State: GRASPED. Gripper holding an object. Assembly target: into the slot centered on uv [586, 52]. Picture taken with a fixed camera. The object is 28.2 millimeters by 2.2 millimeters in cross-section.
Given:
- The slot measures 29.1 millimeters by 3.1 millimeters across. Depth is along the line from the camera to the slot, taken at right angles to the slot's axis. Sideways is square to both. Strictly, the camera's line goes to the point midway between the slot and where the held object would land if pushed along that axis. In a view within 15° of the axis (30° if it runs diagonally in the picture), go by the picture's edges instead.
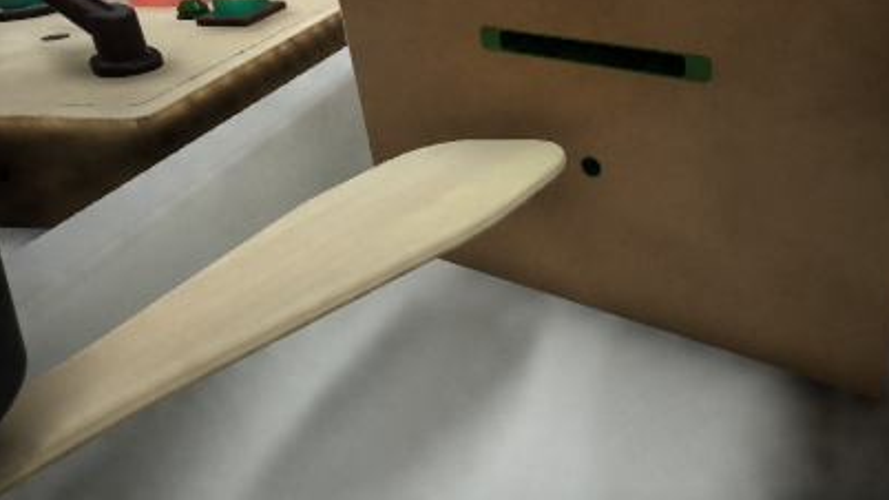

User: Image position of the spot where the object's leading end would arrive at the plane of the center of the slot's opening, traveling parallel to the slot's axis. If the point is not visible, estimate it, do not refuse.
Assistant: (528, 128)

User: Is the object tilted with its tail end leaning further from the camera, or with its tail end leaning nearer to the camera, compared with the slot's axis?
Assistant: nearer

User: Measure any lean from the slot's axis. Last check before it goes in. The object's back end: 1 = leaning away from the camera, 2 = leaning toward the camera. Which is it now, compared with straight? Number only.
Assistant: 2

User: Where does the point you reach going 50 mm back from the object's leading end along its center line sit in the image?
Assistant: (106, 383)

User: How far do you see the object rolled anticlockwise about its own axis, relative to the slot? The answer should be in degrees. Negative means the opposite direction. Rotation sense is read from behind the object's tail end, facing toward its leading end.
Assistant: 11

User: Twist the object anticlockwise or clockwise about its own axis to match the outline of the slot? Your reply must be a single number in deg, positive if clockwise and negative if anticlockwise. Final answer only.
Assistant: 11

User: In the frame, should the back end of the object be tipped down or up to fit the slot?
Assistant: down

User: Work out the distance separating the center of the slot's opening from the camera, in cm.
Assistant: 8.3 cm

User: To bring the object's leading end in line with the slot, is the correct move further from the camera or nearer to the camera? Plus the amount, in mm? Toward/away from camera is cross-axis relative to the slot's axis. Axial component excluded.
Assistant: nearer, 17.2 mm

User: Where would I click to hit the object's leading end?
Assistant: (506, 145)

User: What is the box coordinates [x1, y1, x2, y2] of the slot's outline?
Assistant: [499, 30, 686, 77]
